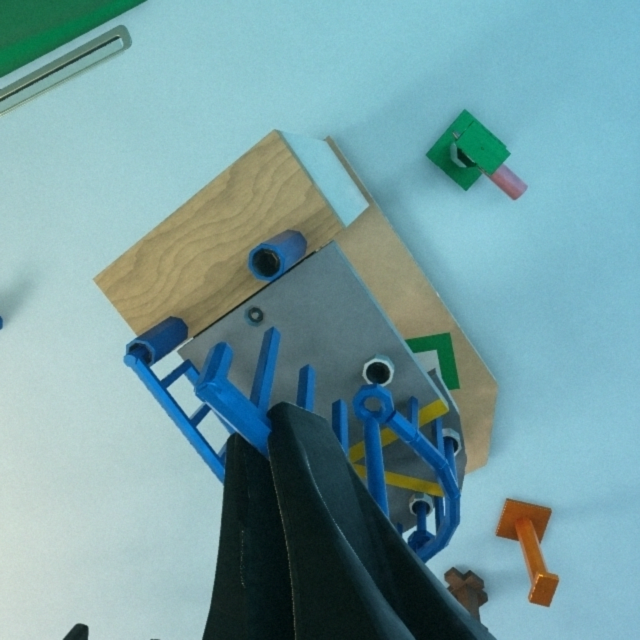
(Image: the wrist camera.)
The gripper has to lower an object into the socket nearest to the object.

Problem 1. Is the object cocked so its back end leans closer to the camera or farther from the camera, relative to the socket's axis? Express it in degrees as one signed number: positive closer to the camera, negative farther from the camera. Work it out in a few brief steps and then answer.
Leading end at (370, 418)
30 mm back along its center line: (375, 479)
If it were straight, that would be at (363, 462)
The difference has a component of 16.3 px farther from the camera
At about 2.64 px/mm, that's 16.3 / 2.64 = 6.2 mm
Its back end leans asin(6.2 / 30) = 12° that way, so its leading end points closer to the camera
=> -12
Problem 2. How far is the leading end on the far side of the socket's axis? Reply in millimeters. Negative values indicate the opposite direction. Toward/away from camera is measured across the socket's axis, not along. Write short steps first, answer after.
Leading end at (370, 418), socket at (372, 406)
Gap along the axis ≈ 13.7 mm
Pushed straight in, it lands at (372, 403)
Its miss has a component of 3.8 px closer to the camera
Scale that way ≈ 2.23 px/mm
Offset = 3.8 / 2.23 = 1.7 mm
=> -1.7
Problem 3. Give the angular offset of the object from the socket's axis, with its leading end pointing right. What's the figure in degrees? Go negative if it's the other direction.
-10
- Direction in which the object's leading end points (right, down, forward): [0.02, -0.50, 0.87]
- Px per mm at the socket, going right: 2.5
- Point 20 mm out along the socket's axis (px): (368, 430)
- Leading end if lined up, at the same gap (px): (369, 422)
